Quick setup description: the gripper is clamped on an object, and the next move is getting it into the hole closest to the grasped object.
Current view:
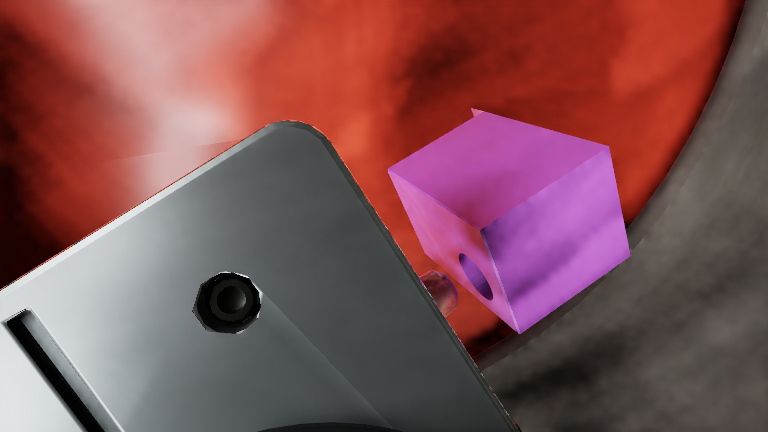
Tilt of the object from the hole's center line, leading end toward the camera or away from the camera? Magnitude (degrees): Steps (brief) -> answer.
If it were straight, the object would be seen about 77° from end-on
It's seen about 79° from end-on
Its tail end leans 79 - 77 = 2° away from the camera, so its leading end points toward the camera
=> 2° toward
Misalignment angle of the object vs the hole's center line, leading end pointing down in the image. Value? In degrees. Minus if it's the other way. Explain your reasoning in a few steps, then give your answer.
Leading end at [452, 283]
10 mm back along its center line: [424, 301]
If it were straight, that would be at [424, 301]
The difference has a component of 0.0 px down in the image
At about 3.42 px/mm, that's 0.0 / 3.42 = 0.0 mm
Its tail end leans asin(0.0 / 10) = 0° that way
=> 0
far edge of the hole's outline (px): [469, 280]
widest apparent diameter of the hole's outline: 57 px
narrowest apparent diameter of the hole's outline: 15 px
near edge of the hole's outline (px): [482, 272]
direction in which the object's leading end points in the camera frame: [0.84, -0.52, 0.16]
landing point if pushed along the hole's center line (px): [472, 269]
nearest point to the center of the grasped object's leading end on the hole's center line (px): [454, 290]
